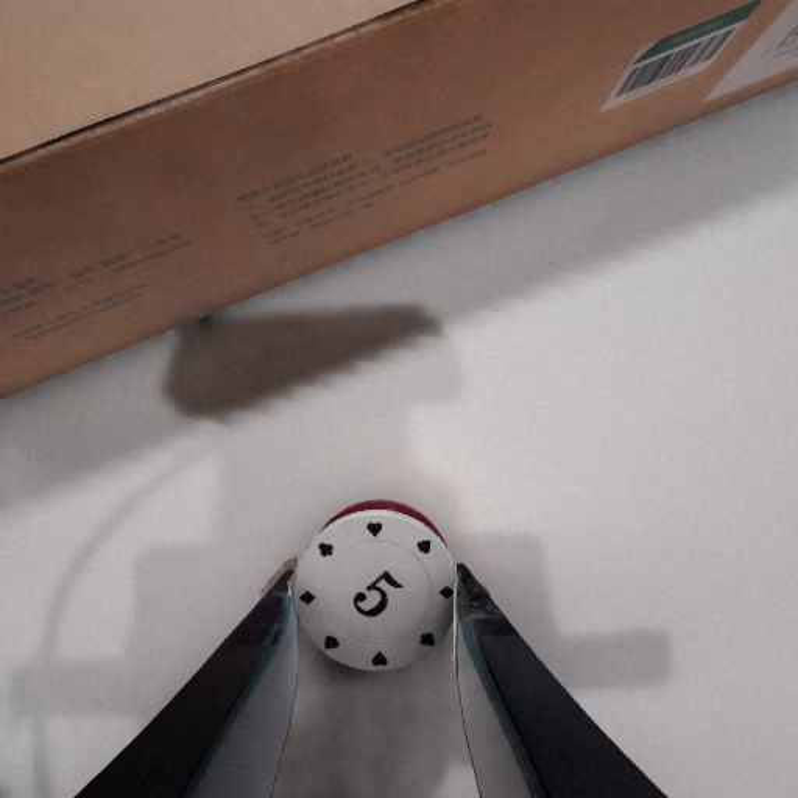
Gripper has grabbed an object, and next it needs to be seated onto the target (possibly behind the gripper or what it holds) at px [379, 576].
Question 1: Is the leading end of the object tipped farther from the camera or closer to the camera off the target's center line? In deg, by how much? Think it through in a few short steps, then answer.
If it were straight, the object would be seen about 20° from end-on
It's seen about 29° from end-on
Its rear end leans 29 - 20 = 9° farther from the camera, so its leading end points closer to the camera
=> 9° closer
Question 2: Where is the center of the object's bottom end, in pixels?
(377, 587)
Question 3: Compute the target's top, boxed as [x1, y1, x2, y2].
[304, 500, 453, 653]
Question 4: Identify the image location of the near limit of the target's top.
(386, 500)
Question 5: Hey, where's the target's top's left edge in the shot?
(304, 569)
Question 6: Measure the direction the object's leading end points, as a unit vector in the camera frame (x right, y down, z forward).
[-0.01, -0.09, 1.00]
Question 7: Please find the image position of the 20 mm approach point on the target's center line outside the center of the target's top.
(376, 608)
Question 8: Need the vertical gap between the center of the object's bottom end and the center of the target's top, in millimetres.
8.9
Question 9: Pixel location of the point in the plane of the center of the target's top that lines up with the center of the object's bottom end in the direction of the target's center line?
(378, 574)
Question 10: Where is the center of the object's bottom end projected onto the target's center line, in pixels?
(377, 589)
